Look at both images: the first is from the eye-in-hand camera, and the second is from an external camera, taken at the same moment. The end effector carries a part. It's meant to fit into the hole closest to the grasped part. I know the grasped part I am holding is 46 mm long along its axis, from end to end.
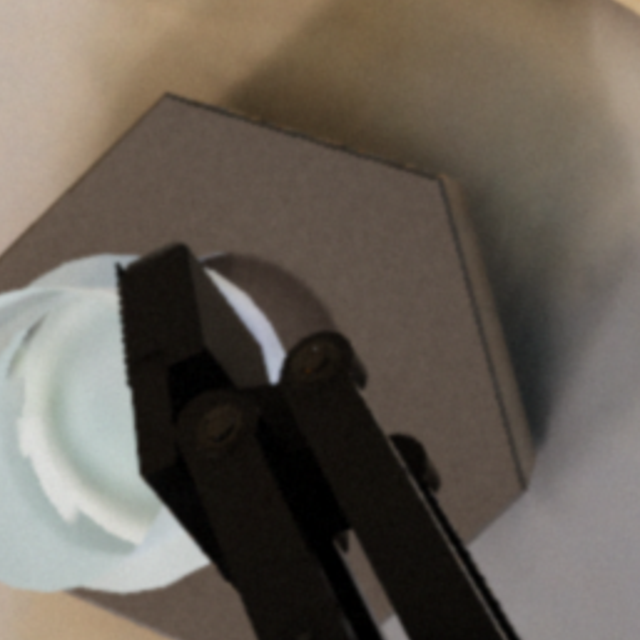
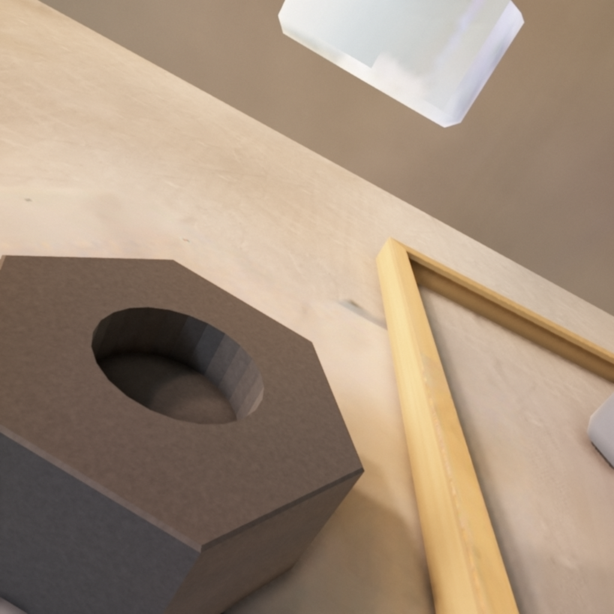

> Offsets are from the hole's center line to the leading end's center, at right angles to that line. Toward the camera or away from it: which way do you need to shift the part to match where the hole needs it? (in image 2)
Away

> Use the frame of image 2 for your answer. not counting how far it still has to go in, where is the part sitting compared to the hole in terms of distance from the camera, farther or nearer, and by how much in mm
nearer, 3 mm

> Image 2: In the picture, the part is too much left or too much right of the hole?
Too much right

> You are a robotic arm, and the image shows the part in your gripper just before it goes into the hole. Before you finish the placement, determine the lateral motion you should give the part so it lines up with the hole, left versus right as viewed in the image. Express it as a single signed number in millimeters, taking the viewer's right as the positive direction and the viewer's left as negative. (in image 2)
-8 mm

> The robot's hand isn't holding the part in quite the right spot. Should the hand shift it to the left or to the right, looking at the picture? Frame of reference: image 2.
It should shift it to the left.

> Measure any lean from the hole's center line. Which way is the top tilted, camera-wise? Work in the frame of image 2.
Away from the camera.

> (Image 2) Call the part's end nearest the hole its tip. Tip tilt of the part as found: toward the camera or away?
As found, the tip is tilted 2° toward the camera.
